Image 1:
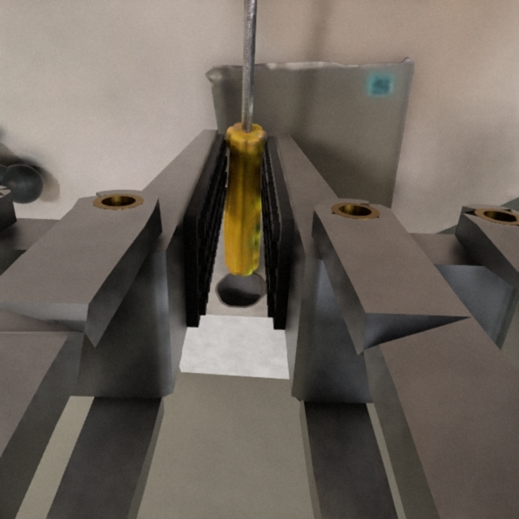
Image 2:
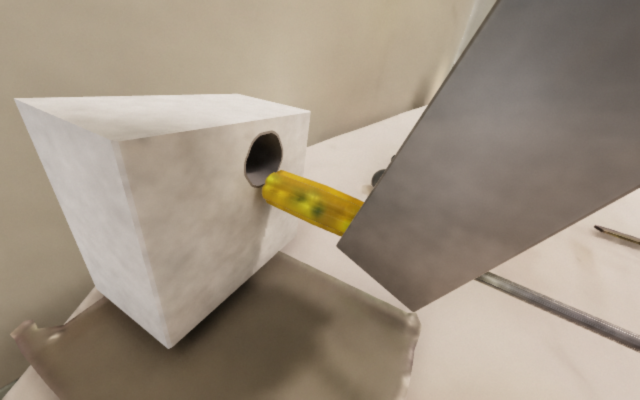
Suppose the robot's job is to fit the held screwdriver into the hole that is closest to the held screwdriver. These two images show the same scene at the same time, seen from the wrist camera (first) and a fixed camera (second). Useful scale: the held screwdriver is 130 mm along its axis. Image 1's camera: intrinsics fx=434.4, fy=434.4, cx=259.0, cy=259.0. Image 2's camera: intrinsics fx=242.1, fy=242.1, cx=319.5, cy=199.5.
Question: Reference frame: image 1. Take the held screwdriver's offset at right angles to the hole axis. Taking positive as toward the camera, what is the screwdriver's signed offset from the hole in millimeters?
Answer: -8.6 mm
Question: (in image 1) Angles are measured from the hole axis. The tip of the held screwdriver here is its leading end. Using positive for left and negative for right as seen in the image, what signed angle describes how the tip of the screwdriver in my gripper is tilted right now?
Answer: 6.3°
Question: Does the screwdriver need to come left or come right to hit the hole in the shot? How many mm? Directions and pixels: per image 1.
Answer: Left, 1.2 mm
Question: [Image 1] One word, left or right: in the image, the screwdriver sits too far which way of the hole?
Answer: right
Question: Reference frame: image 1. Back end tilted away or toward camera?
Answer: toward
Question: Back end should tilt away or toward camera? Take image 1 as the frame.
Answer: away
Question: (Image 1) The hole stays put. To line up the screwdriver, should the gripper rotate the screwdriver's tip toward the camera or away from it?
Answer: Rotate the tip 4.2° toward the camera.
